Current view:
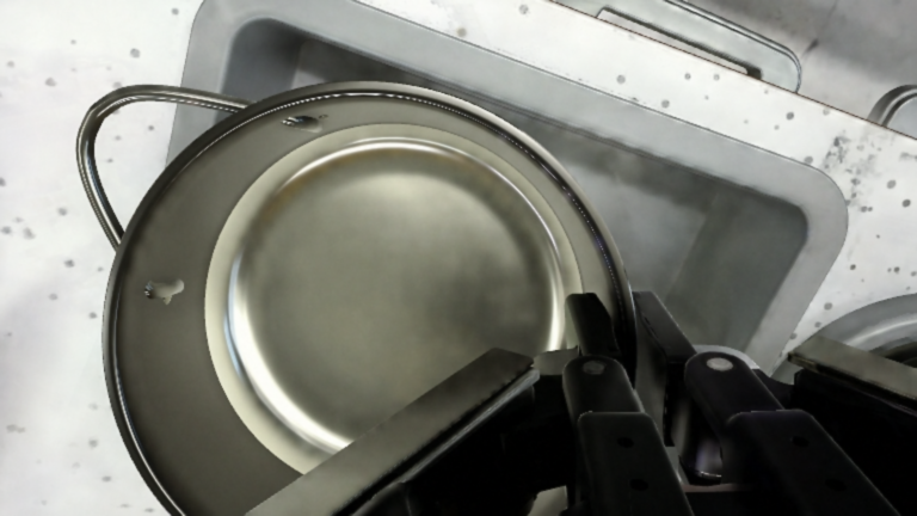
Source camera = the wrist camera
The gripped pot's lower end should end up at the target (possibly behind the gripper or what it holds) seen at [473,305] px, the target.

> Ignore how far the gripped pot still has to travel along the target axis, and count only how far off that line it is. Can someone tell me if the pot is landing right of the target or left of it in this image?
It's landing left of it.
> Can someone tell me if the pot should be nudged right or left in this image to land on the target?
It should be nudged right.
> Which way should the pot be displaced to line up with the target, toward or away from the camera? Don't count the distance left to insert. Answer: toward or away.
away
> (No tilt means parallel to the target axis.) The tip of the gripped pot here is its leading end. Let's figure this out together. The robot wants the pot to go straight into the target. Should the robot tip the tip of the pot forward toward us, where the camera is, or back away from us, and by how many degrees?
Forward toward us, 13 degrees.
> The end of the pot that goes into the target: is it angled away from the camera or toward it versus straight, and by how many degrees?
Away from the camera, 13°
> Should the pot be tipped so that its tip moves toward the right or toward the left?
Its tip should move toward the left.
